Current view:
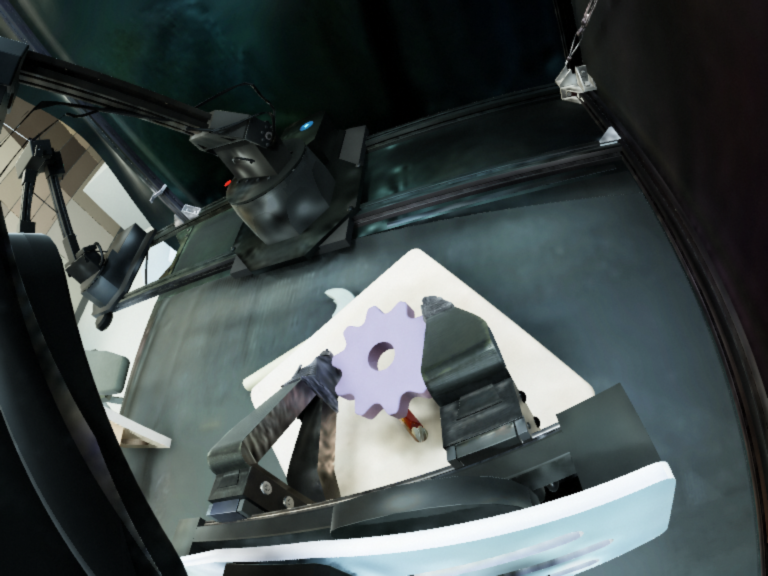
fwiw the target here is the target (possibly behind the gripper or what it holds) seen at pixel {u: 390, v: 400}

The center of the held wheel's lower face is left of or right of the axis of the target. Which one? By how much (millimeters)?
right, 13.3 mm
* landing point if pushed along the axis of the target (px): (414, 386)
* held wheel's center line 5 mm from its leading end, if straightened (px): (386, 358)
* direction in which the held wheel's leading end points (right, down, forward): [0.48, 0.48, 0.73]
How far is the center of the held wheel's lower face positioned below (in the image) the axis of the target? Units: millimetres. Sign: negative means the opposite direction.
-5.4
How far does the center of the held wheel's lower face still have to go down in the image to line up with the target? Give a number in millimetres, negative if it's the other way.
5.4
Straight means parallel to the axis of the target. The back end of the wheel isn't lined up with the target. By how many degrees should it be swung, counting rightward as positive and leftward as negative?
+5°
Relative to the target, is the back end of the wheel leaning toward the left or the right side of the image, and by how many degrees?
Toward the left side, 5 degrees
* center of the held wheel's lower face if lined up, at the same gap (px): (363, 378)
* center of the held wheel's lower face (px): (390, 362)
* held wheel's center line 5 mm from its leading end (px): (385, 359)
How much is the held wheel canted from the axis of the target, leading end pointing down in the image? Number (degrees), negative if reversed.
-4
